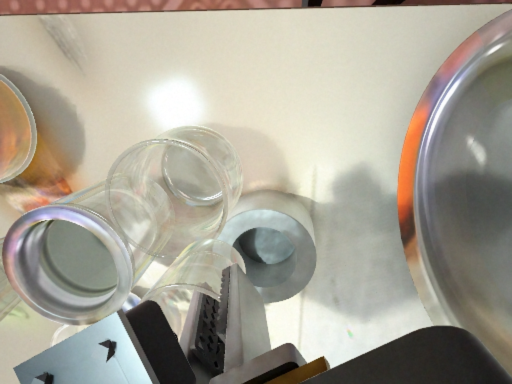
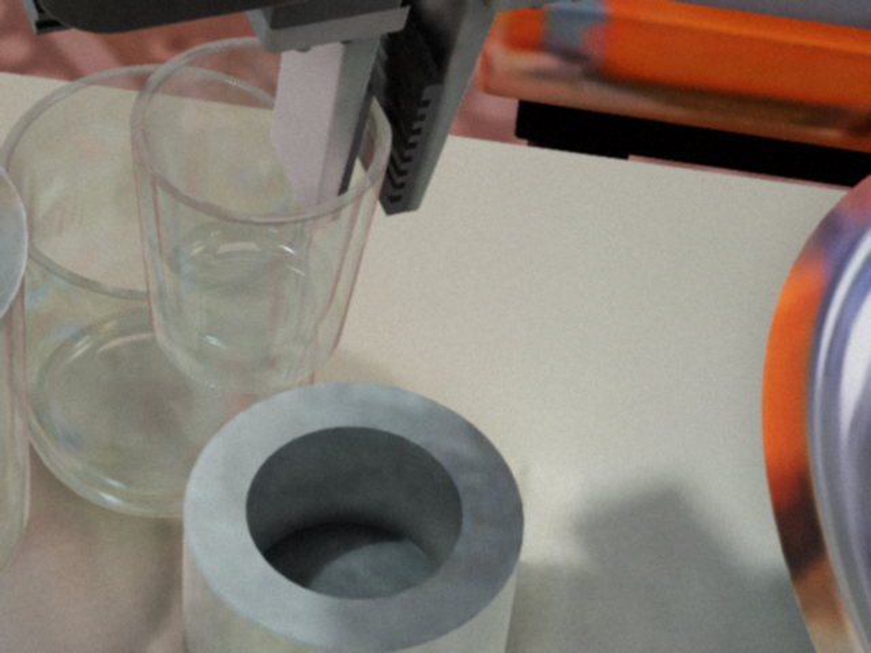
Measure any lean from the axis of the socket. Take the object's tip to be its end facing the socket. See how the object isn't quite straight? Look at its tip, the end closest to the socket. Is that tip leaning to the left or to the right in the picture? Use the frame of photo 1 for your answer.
Left

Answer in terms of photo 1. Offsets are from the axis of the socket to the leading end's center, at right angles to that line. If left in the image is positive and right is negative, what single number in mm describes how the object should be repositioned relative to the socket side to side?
-28 mm

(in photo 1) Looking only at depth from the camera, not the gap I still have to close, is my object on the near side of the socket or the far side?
It's on the near side.
